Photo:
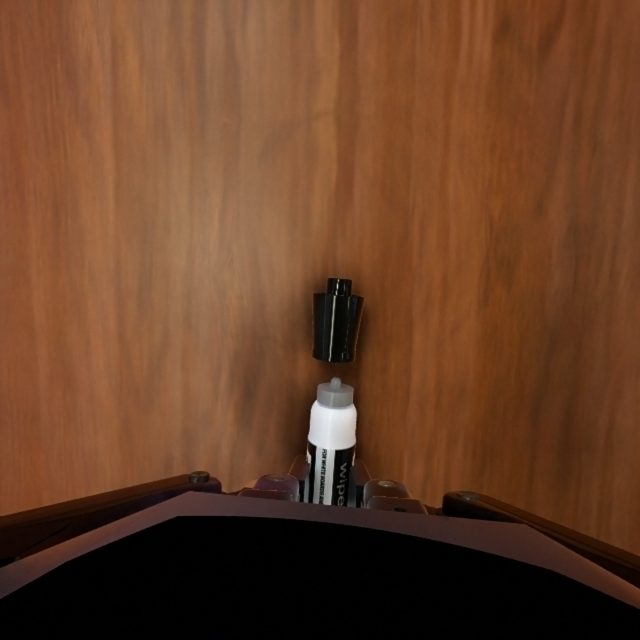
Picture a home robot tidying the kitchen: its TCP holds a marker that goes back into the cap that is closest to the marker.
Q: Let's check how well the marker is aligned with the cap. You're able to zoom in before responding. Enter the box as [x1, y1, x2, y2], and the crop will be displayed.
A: [240, 290, 440, 490]
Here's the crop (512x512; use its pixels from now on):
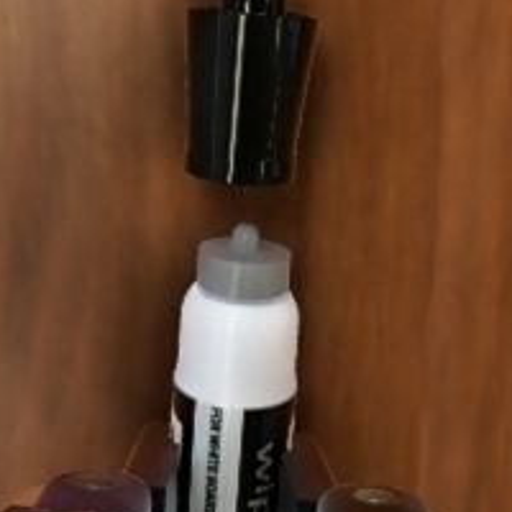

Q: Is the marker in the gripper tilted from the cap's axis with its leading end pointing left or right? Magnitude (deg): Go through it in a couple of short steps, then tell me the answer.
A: Leading end at (246,223)
30 mm back along its center line: (232,427)
If it were straight, that would be at (228,427)
The difference has a component of 3.1 px right
At about 6.97 px/mm, that's 3.1 / 6.97 = 0.4 mm
Its tail end leans asin(0.4 / 30) = 1° that way, so its leading end points left
Answer: left, 1 degree

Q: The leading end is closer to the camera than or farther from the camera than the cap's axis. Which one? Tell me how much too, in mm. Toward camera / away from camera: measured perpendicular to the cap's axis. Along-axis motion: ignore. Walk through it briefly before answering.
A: Leading end at (246,223), cap at (238,174)
Gap along the axis ≈ 6.9 mm
Pushed straight in, it lands at (250,175)
Its miss has a component of 0.5 px closer to the camera
Scale that way ≈ 1.47 px/mm
Offset = 0.5 / 1.47 = 0.3 mm
Answer: closer, 0.3 mm

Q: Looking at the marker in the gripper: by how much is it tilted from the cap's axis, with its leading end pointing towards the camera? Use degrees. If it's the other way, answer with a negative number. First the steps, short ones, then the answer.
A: Leading end at (246,223)
30 mm back along its center line: (232,427)
If it were straight, that would be at (228,427)
The difference has a component of 0.0 px closer to the camera
At about 3.34 px/mm, that's 0.0 / 3.34 = 0.0 mm
Its tail end leans asin(0.0 / 30) = 0° that way
Answer: 0

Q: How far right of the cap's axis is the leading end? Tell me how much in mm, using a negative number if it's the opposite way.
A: 1.8
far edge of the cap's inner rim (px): (239,164)
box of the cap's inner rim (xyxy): [188, 163, 287, 185]
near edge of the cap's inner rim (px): (237,185)
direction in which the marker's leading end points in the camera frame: [0.07, -0.99, -0.10]
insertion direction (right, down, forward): [0.08, -0.99, -0.10]
